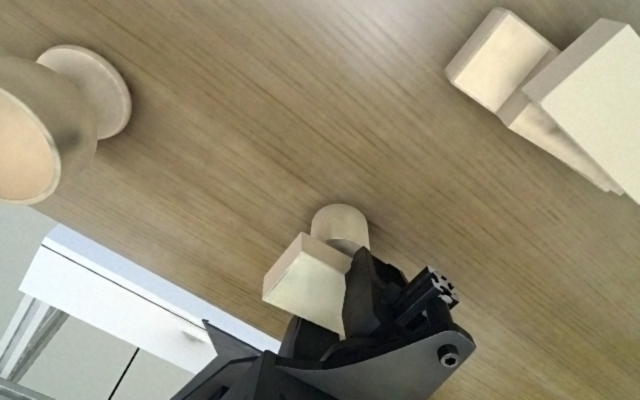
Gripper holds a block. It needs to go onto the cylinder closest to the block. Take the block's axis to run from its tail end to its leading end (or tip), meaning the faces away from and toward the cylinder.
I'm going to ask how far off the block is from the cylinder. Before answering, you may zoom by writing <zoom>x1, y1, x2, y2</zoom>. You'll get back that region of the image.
<zoom>210, 130, 450, 370</zoom>
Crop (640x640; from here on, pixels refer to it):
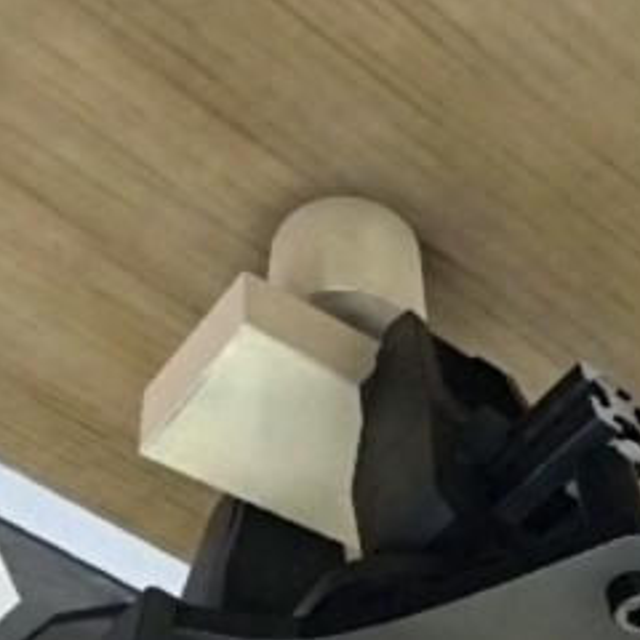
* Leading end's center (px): (342, 407)
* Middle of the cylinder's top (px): (344, 356)
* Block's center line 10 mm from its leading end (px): (348, 450)
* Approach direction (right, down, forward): [0.05, -0.53, 0.85]
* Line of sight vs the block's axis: 43°
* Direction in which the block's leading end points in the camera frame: [-0.05, -0.51, 0.86]
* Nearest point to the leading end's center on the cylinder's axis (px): (344, 383)
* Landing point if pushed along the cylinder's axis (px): (343, 380)
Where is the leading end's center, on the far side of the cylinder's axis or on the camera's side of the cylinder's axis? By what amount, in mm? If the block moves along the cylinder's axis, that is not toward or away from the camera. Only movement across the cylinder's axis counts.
5.5 mm to the far side
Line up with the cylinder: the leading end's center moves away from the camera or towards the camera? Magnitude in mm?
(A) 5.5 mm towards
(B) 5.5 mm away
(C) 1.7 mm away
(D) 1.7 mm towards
A
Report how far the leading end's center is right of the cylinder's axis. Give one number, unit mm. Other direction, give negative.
-0.2
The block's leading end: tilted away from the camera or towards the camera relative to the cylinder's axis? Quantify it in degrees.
1° away
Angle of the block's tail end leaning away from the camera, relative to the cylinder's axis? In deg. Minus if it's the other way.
-1
